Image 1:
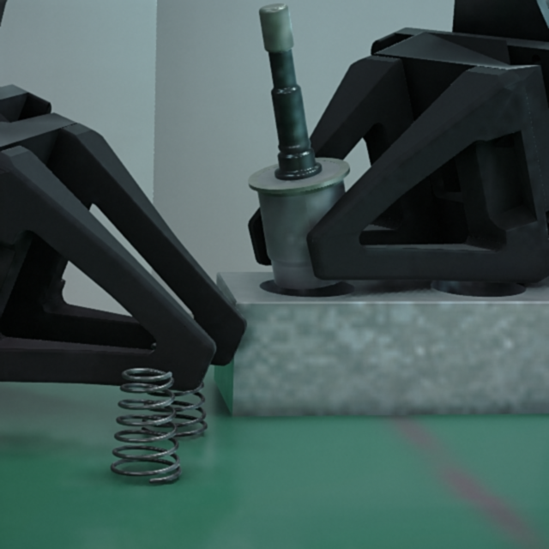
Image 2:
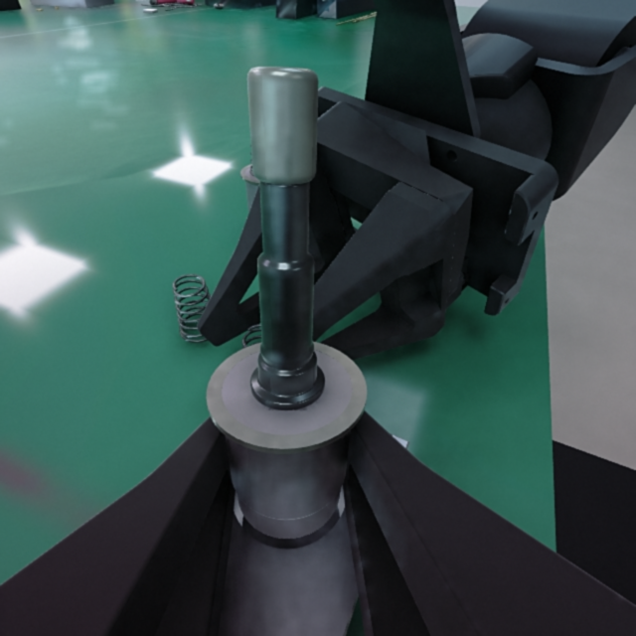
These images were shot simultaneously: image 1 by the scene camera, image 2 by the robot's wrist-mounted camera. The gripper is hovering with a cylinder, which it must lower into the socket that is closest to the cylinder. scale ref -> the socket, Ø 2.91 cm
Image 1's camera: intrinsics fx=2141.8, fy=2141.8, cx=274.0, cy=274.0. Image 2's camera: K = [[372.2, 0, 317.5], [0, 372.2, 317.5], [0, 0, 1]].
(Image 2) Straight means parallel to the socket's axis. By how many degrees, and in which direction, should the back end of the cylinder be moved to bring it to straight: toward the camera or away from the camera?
13°, toward the camera
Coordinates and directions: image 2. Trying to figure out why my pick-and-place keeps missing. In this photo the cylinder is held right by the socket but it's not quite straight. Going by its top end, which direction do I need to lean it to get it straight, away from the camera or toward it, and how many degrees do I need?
Toward the camera, 13°
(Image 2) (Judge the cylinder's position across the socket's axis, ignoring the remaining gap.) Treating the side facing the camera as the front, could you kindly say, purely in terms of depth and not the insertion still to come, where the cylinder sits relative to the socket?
In front of it
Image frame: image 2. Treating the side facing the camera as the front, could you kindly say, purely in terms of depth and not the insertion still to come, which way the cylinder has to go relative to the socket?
Toward the back
